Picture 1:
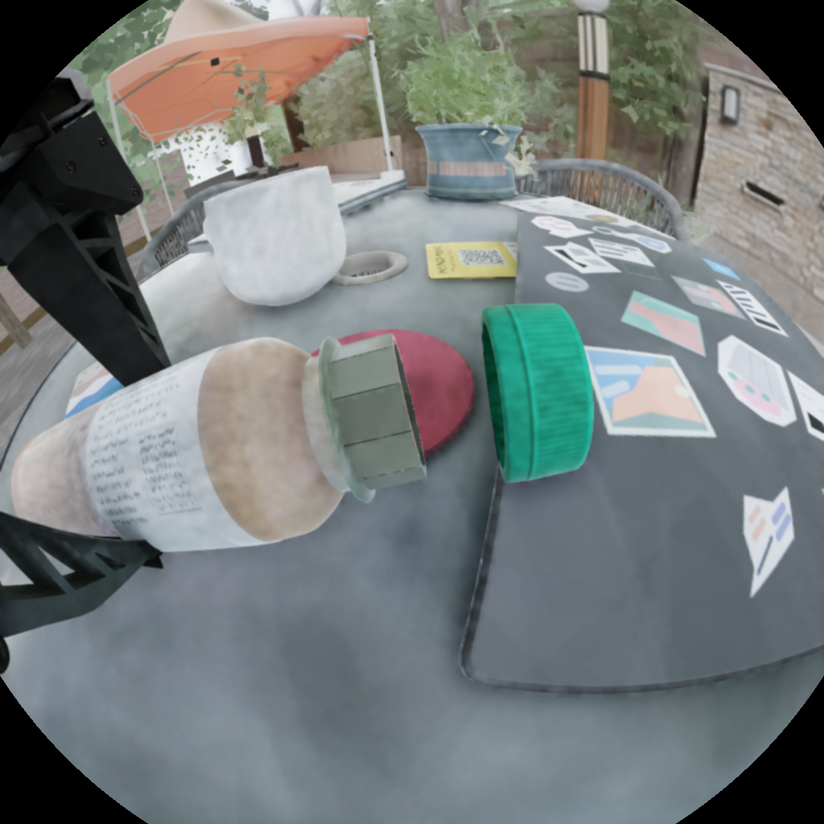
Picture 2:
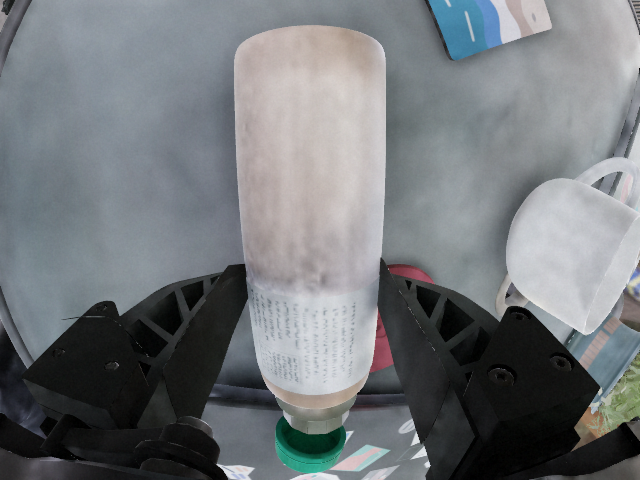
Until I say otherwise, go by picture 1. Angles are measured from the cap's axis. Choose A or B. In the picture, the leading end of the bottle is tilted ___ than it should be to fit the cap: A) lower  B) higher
B
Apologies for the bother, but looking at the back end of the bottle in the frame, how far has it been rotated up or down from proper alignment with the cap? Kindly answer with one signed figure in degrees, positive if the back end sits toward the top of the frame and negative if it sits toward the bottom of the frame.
-5.8°
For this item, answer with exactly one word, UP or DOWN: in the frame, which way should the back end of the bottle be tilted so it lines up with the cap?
UP
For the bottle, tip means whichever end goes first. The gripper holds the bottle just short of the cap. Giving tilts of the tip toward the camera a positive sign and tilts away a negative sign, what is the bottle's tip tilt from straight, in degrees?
-7.1°
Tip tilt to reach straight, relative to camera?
7.1° toward the camera.
